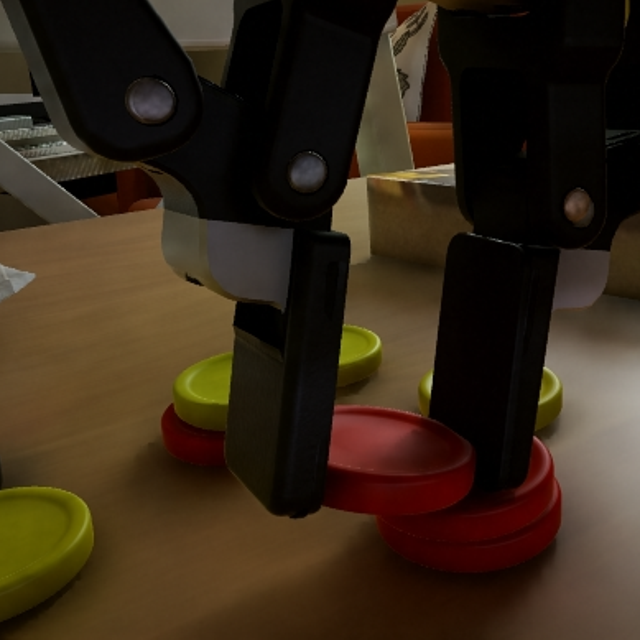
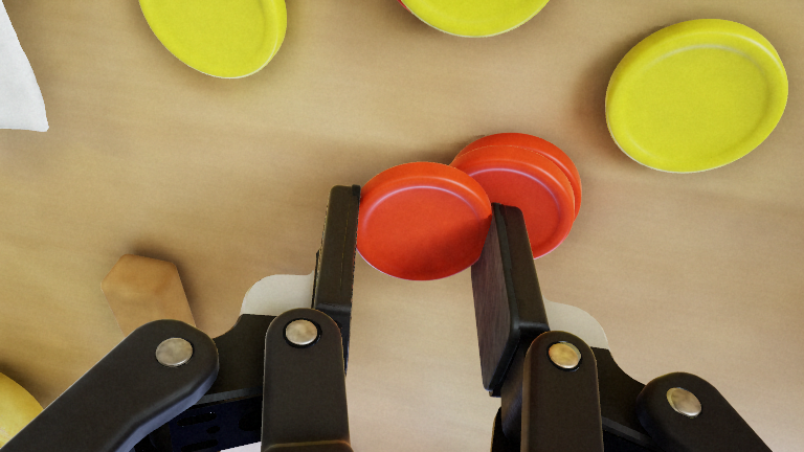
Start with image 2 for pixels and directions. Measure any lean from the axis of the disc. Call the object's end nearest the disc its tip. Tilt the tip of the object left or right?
Right
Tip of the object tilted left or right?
Left
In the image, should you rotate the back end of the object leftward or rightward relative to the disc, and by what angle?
Leftward, 12°
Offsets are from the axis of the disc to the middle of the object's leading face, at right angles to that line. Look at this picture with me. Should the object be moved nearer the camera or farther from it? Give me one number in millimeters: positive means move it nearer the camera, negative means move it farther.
+2.2 mm
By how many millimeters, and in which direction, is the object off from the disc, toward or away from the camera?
2.2 mm away from the camera
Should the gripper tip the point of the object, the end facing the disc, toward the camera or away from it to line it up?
Toward the camera
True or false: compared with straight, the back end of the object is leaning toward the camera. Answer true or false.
true
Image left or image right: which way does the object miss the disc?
Image left
